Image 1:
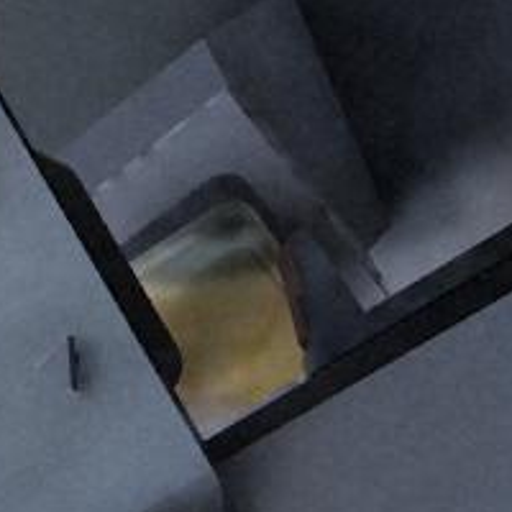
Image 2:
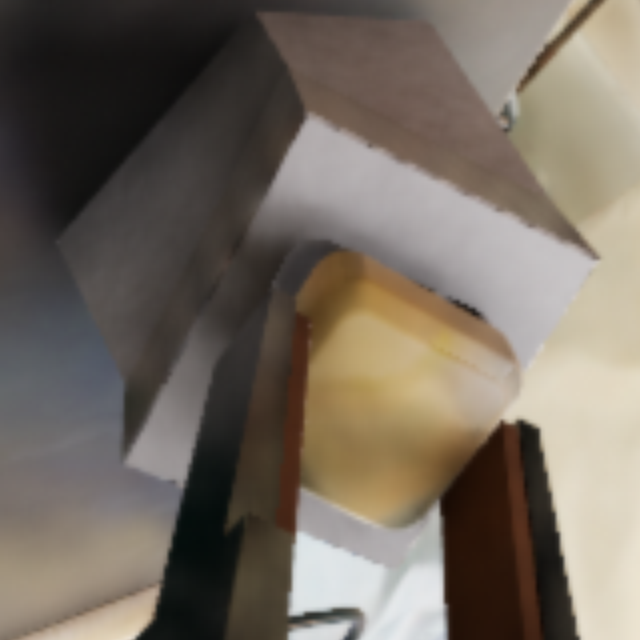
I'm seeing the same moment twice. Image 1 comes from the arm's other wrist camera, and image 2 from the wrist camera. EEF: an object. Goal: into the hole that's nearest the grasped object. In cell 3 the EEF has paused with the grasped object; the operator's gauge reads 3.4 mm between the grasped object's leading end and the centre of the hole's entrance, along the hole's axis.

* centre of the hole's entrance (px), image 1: (208, 285)
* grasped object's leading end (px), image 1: (210, 305)
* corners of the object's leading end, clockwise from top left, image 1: (83, 289), (239, 186), (333, 321), (185, 410)
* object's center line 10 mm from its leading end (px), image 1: (218, 333)
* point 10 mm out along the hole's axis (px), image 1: (217, 313)
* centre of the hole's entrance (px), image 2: (349, 374)
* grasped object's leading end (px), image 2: (368, 378)
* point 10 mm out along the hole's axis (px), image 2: (358, 405)
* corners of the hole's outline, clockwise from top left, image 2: (302, 227), (507, 323), (391, 505), (194, 424)
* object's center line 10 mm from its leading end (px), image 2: (376, 412)
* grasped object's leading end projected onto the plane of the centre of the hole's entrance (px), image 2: (364, 368)
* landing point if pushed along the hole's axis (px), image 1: (207, 296)

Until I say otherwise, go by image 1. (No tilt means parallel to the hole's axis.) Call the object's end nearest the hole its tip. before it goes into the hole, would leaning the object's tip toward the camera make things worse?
no

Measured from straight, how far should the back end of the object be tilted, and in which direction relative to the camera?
3°, away from the camera

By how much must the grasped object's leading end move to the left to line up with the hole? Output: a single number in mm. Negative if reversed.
-0.8

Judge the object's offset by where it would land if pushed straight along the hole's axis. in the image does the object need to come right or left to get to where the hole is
right

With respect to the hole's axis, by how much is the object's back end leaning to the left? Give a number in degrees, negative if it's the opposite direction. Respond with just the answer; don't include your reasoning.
1

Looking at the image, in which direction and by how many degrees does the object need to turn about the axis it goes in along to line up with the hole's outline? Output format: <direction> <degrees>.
counterclockwise 4

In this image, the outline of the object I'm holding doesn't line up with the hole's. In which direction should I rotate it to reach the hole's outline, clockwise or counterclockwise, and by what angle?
Counterclockwise, 4°.

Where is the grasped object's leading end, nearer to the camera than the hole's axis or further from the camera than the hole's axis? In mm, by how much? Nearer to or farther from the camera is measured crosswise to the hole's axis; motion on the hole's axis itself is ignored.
further, 2.3 mm

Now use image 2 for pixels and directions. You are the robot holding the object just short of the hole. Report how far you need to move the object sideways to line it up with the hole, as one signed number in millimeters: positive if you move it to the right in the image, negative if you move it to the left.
-2.4 mm

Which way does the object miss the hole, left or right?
right
